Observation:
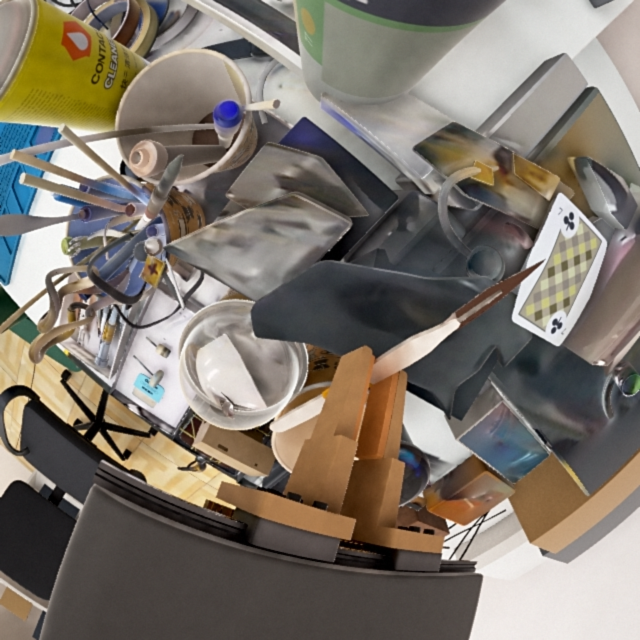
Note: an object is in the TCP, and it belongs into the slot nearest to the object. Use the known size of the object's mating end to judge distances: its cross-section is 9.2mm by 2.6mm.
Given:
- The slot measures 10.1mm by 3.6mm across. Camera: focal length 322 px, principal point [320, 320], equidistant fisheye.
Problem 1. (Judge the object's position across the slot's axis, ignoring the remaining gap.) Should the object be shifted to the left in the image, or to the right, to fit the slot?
It should be shifted to the right.
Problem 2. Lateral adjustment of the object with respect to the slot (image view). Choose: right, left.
Right
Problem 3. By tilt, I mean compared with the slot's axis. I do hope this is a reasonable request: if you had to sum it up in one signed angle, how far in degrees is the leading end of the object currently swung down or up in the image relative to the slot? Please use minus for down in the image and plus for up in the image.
-8.2°
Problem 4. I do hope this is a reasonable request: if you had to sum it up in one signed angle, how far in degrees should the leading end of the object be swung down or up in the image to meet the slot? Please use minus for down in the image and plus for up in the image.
+8.2°
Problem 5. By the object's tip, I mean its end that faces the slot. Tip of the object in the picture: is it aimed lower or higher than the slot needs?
lower
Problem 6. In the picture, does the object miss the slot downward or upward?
It misses upward in the picture.
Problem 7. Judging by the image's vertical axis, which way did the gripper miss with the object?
Up
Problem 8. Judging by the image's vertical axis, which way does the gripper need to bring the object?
Down
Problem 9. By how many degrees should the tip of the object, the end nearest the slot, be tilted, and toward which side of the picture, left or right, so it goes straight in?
5.9° to the right
